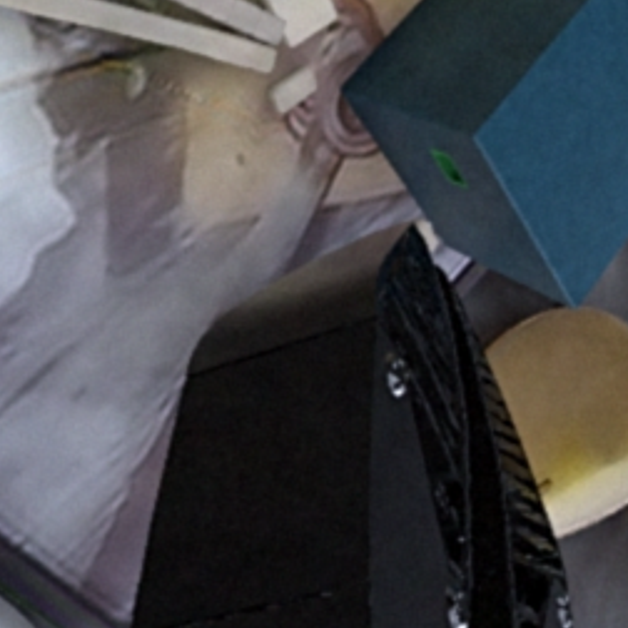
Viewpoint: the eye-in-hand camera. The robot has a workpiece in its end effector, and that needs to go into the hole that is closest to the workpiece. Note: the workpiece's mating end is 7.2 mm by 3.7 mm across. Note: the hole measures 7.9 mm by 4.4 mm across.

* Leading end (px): (427,228)
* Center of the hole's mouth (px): (449,168)
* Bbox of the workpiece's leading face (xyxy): [413, 214, 440, 243]
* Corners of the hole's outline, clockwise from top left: (432,151), (448,158), (465,185), (449,178)
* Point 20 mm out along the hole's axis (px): (380,250)
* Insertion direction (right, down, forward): [0.63, -0.70, 0.34]
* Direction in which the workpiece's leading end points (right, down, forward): [0.61, -0.65, 0.45]
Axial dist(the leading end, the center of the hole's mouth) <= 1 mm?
No
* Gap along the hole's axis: 10.9 mm
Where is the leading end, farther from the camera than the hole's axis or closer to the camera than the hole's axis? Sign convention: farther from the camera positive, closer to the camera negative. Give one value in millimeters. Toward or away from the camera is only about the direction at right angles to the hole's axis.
+2.0
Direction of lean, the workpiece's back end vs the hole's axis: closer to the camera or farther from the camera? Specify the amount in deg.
Closer, 7 degrees
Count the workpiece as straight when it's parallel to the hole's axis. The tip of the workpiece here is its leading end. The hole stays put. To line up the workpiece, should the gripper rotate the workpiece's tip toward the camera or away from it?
Rotate the tip 7° toward the camera.
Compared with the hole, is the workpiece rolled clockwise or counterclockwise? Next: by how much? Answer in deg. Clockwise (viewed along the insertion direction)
Unclear from this view: somewhere between 20 degrees clockwise and 10 degrees counterclockwise. I'd look again from closer, or from another side.
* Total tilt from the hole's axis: 7 degrees
